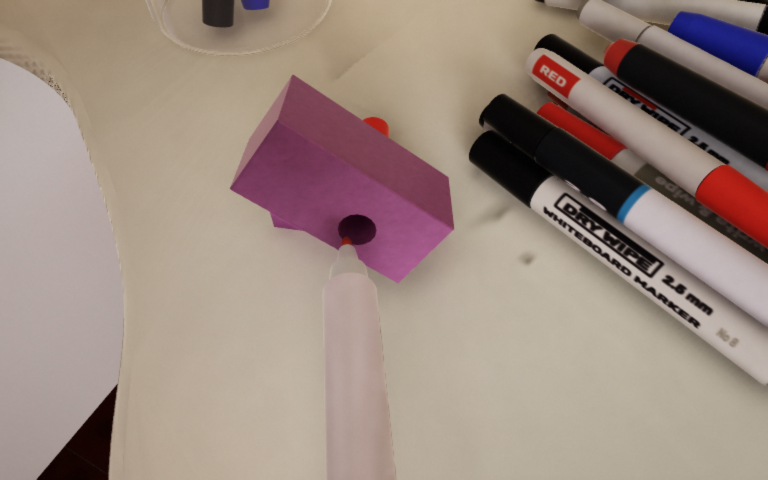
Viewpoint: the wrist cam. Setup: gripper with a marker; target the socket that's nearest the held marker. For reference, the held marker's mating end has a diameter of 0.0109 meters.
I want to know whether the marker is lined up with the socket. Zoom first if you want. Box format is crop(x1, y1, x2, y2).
crop(270, 170, 440, 340)
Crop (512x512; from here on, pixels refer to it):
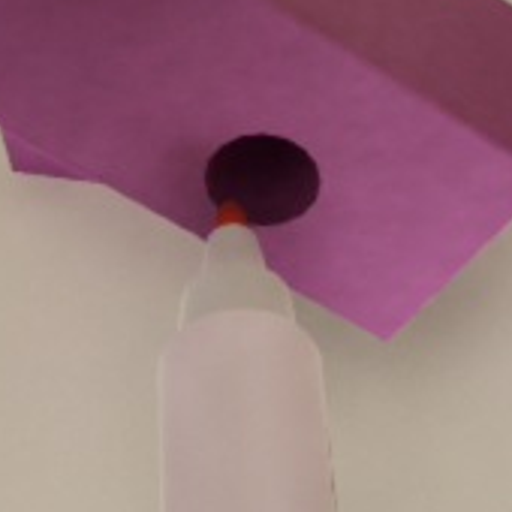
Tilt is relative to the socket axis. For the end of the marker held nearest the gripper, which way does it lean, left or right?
right
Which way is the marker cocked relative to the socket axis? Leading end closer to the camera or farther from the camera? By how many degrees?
Closer, 0.7 degrees
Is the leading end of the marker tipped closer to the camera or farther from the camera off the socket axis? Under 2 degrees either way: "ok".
ok
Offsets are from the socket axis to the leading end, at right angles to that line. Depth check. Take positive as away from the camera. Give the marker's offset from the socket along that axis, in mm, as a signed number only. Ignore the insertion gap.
+1
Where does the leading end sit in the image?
(229, 204)
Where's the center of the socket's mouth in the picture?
(262, 180)
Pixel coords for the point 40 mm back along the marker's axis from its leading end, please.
(248, 502)
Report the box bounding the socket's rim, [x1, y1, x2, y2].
[205, 134, 319, 225]
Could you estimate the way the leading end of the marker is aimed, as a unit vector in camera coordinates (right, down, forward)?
[-0.09, -0.64, 0.76]
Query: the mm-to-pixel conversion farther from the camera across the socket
7.6
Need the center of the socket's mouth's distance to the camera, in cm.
19.1 cm
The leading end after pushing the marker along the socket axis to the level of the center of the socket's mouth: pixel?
(232, 182)
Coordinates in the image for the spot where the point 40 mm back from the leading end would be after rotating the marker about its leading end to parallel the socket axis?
(197, 496)
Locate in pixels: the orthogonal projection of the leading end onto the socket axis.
(260, 202)
